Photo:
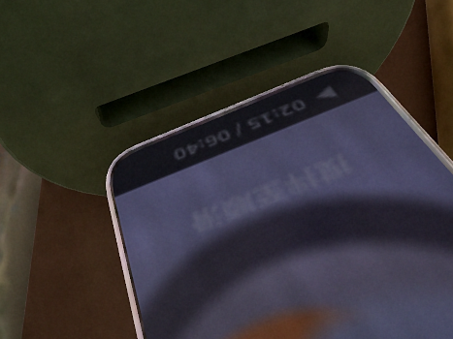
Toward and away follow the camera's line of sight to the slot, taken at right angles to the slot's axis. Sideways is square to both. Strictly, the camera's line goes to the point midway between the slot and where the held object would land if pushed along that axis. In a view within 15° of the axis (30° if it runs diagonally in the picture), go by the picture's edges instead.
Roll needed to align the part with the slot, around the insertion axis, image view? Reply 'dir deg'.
cw 4.6
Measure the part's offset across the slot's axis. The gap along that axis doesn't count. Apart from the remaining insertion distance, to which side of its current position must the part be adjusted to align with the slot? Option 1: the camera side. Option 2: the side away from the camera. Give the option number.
2
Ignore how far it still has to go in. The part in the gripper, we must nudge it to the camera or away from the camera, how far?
Away from the camera, 2.4 mm.
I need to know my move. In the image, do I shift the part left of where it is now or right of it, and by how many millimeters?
Right of it, 2.1 mm
